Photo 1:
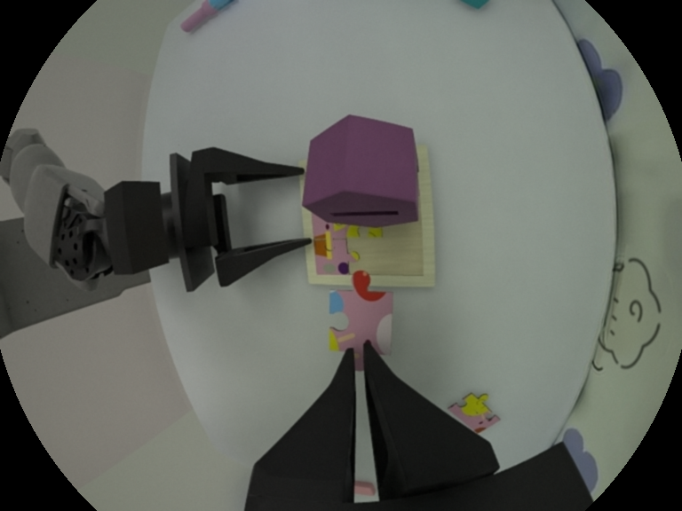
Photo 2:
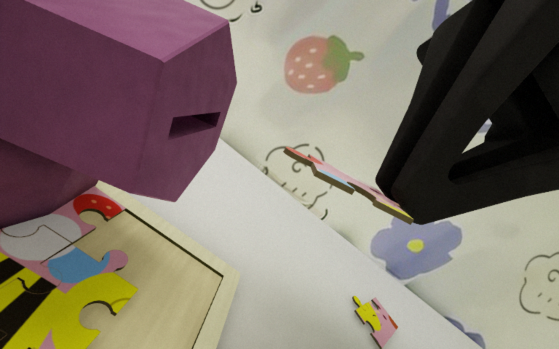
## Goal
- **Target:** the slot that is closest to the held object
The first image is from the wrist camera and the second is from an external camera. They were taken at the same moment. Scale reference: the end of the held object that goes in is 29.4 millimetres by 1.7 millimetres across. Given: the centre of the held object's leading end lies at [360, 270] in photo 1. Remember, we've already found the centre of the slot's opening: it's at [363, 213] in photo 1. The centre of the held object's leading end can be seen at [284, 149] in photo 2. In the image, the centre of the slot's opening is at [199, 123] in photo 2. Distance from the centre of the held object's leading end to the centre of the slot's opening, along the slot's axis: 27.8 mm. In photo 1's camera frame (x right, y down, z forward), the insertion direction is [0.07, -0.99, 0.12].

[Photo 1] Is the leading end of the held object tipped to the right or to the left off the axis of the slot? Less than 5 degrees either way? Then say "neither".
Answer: neither
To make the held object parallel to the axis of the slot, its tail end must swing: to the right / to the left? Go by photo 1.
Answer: Left
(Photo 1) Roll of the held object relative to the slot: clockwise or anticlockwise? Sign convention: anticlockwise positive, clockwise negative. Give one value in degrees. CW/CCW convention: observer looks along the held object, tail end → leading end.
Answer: -4.6
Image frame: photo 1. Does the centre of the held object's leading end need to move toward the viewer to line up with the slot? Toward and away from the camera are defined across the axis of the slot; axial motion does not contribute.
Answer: No
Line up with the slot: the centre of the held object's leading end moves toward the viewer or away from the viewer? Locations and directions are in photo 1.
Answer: Away
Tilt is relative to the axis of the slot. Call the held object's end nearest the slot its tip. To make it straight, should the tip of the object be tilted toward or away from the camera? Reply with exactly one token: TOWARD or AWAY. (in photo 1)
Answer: AWAY
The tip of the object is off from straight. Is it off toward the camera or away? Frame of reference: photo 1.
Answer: toward
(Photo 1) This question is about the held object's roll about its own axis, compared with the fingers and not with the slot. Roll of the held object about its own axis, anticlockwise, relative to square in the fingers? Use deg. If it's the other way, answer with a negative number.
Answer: +13.5
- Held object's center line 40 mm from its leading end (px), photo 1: [360, 354]
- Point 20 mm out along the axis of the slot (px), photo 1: [361, 254]
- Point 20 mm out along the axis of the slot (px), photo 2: [257, 148]
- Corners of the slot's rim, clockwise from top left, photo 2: [173, 117], [220, 111], [215, 126], [167, 140]
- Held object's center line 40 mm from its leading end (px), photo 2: [391, 203]
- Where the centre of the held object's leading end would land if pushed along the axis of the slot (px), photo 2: [203, 114]
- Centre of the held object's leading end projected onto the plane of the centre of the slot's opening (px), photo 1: [363, 211]
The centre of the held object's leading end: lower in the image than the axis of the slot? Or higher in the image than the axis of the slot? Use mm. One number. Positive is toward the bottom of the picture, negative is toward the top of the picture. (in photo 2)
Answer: -3.1
